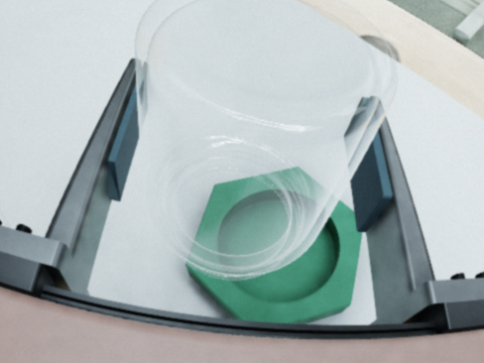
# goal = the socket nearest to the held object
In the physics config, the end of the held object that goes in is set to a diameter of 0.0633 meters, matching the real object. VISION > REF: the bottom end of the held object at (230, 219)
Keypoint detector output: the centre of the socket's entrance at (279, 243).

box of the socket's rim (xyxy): [216, 189, 339, 302]
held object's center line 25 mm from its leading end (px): (237, 189)
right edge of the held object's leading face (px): (295, 230)
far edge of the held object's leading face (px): (237, 167)
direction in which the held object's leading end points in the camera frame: [-0.16, 0.75, 0.64]
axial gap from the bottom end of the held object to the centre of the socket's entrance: 31 mm
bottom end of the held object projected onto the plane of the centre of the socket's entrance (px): (230, 243)
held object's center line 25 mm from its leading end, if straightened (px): (229, 194)
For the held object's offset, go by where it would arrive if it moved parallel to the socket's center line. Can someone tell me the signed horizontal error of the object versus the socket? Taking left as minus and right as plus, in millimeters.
-25 mm
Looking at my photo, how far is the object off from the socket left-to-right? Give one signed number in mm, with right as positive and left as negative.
-25 mm
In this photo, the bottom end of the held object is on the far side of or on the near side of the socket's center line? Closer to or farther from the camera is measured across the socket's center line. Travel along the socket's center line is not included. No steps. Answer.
near side
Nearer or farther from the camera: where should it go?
farther
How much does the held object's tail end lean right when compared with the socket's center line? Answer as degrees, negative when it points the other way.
6
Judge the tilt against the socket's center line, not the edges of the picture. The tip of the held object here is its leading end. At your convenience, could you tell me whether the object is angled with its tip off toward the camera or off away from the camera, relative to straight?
Toward
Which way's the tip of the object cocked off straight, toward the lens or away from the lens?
Toward
